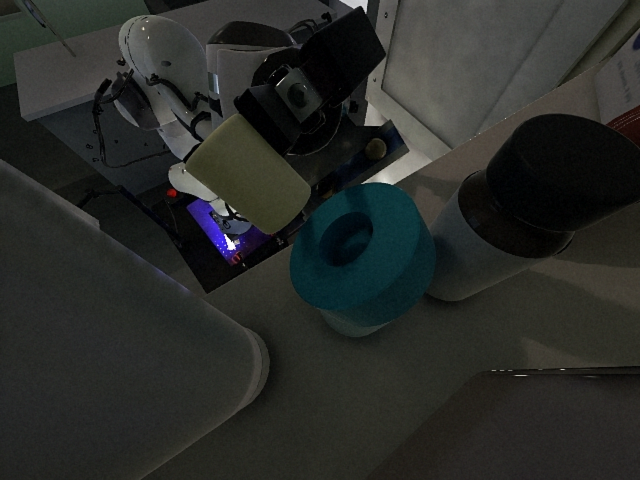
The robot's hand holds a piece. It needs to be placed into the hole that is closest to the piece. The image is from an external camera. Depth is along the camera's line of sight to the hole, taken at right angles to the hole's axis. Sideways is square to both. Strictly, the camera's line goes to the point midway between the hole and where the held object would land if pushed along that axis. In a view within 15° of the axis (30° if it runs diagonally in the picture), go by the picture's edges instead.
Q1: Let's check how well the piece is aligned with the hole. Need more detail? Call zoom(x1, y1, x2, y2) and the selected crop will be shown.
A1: zoom(140, 100, 380, 340)
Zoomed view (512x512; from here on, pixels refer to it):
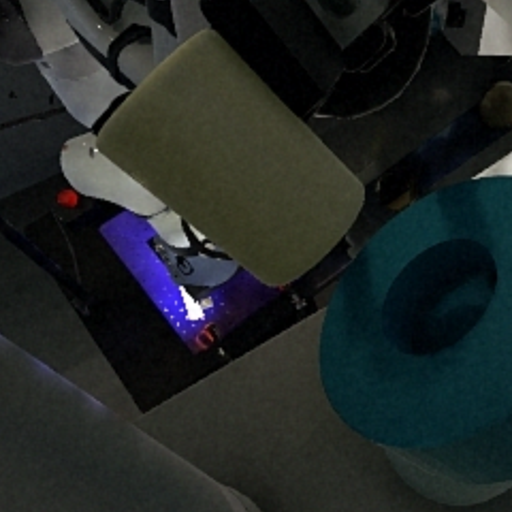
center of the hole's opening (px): (435, 294)
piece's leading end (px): (316, 236)
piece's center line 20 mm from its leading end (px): (231, 153)
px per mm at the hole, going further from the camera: 3.3
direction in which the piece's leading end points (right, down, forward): [0.63, 0.62, 0.46]
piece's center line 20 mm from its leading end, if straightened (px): (232, 160)
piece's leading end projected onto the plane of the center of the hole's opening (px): (397, 310)
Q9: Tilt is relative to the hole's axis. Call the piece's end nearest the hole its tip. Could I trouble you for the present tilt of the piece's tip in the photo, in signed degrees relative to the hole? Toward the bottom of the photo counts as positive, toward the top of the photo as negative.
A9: +2°
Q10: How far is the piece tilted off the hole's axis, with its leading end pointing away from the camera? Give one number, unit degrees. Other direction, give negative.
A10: -12
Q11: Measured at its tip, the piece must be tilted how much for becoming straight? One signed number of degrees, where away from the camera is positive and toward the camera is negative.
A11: +12°
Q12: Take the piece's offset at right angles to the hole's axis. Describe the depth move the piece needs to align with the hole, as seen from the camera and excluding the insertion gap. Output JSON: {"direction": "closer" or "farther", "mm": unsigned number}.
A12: {"direction": "closer", "mm": 4.9}
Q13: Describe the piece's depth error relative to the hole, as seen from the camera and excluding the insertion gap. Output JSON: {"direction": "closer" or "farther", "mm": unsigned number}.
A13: {"direction": "farther", "mm": 4.9}
